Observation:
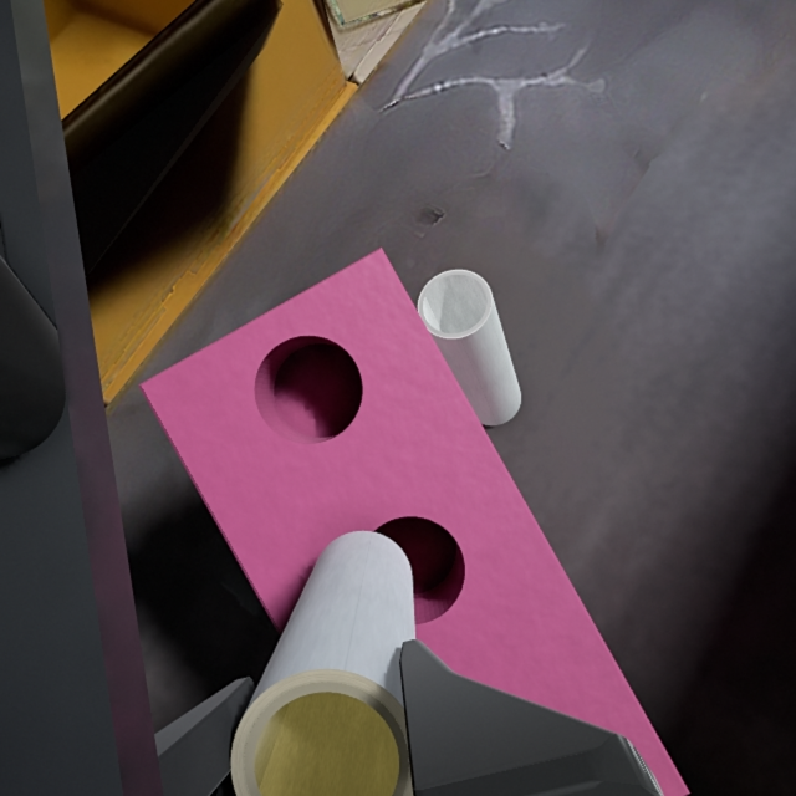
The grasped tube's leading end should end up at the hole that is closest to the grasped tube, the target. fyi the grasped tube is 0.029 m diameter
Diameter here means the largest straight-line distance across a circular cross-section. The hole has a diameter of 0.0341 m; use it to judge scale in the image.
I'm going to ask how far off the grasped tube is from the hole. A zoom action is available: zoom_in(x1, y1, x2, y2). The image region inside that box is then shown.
zoom_in(170, 390, 540, 760)
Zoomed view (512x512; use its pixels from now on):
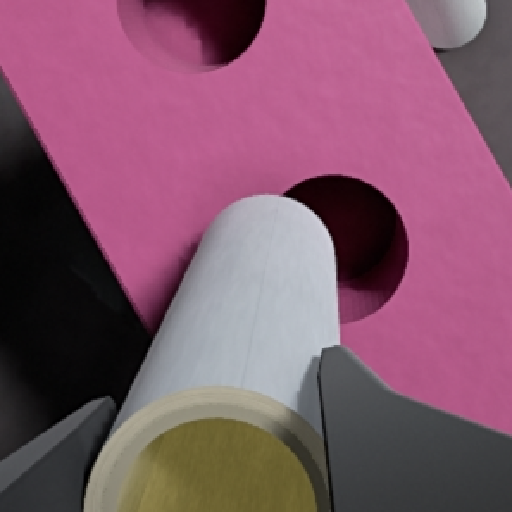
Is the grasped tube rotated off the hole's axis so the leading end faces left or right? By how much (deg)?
0 degrees
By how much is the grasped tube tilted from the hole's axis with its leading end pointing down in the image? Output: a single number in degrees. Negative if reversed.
-1
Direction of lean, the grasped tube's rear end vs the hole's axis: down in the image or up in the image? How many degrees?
1 degree down
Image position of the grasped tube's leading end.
(266, 262)
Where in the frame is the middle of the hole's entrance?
(333, 249)
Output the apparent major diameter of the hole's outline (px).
151
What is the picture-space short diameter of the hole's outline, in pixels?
149
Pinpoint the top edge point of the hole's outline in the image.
(333, 174)
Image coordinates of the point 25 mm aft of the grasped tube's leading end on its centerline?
(260, 296)
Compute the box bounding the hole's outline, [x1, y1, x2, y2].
[258, 174, 408, 324]
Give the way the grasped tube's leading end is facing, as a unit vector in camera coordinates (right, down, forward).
[0.00, -0.02, 1.00]
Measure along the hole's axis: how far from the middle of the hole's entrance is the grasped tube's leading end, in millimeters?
Hard to tell when looking along the axis: about 7 to 32 mm. A look from the side would settle it.
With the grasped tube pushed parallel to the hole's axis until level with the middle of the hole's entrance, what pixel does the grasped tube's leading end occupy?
(270, 246)
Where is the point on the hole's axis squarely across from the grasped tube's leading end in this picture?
(334, 266)
